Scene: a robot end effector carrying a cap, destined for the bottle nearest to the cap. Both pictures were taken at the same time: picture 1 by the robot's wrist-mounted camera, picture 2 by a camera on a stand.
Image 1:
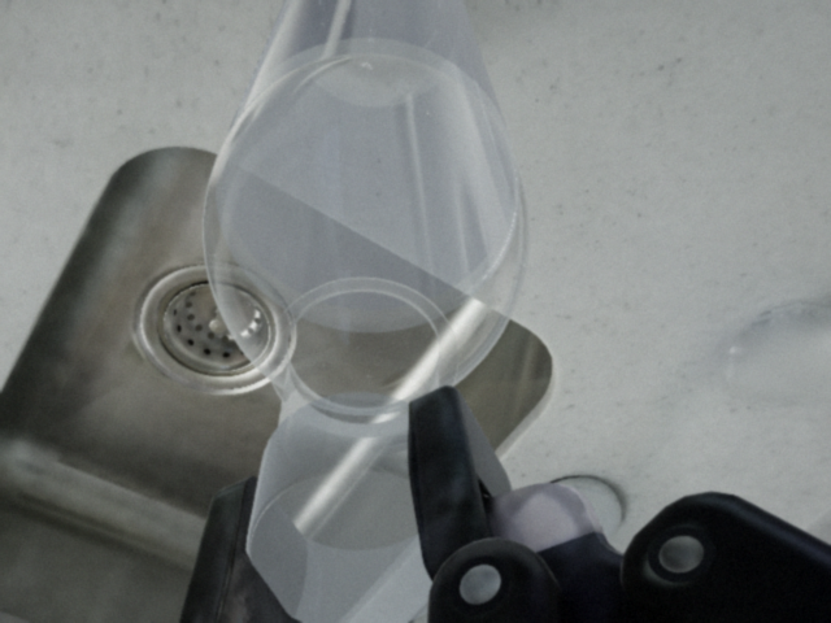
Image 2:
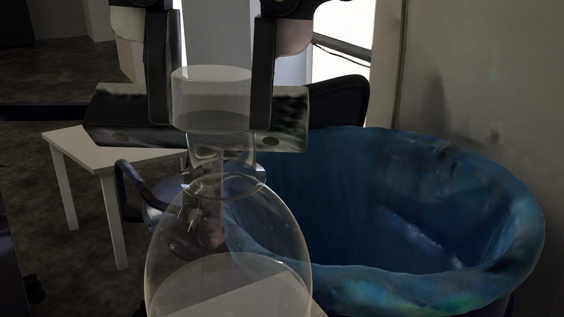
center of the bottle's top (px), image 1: [363, 366]
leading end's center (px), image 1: [358, 475]
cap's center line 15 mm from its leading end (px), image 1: [357, 542]
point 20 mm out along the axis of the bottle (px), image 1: [360, 442]
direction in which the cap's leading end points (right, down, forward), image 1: [-0.04, -0.44, 0.90]
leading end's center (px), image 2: [213, 121]
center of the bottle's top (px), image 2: [223, 174]
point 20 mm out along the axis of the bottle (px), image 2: [220, 126]
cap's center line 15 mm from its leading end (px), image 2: [213, 80]
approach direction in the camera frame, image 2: [0.00, 0.90, 0.44]
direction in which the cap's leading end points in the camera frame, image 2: [-0.06, 0.93, 0.37]
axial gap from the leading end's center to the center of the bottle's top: 23.2 mm
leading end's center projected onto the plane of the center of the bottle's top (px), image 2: [217, 178]
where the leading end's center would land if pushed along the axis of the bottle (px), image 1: [362, 383]
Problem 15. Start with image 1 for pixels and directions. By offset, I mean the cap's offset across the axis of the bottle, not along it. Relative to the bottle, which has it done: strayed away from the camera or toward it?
away
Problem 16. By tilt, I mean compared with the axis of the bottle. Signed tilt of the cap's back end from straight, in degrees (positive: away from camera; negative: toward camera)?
-5.7°
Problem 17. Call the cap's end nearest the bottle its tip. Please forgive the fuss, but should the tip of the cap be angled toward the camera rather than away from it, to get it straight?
Yes
